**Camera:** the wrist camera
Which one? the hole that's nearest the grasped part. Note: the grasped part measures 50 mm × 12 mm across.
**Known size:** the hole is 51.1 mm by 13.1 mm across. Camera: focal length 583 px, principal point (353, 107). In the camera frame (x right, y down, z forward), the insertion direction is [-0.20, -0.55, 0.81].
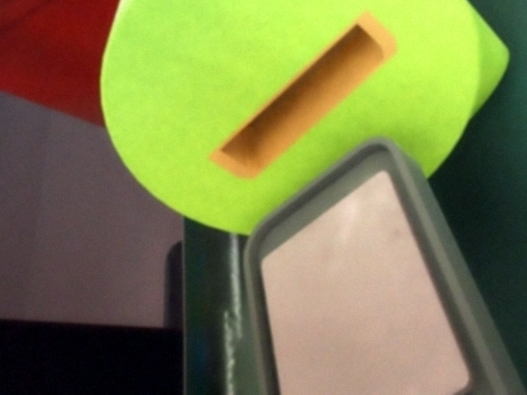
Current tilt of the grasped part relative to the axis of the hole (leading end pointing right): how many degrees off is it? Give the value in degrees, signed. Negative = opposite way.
-2
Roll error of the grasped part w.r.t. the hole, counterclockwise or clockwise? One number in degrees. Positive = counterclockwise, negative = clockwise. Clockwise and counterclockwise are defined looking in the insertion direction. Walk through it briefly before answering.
Across its leading end, its midline runs from (266, 234) to (386, 143)
Matched to the hole, that would run from (268, 235) to (385, 142)
So it's rolled about 2° clockwise
Answer: -2
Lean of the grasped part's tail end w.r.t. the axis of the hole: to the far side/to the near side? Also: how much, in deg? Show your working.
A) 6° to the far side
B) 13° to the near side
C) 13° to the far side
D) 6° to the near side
If it were straight, the grasped part would be seen about 43° from end-on
It's seen about 49° from end-on
Its tail end leans 49 - 43 = 6° to the far side, so its leading end points to the near side
Answer: A
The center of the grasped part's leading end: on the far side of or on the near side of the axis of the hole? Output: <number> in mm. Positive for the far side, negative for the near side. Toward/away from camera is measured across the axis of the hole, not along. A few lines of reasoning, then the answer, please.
Leading end at (324, 190), hole at (303, 103)
Gap along the axis ≈ 18.6 mm
Pushed straight in, it lands at (313, 146)
Its miss has a component of 45.0 px to the far side
Scale that way ≈ 2.95 px/mm
Offset = 45.0 / 2.95 = 15.3 mm
Answer: 15.3
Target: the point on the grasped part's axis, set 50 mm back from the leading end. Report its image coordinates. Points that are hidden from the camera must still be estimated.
(378, 381)
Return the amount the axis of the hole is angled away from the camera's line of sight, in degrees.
34°
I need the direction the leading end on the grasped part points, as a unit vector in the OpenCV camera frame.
[-0.24, -0.63, 0.74]
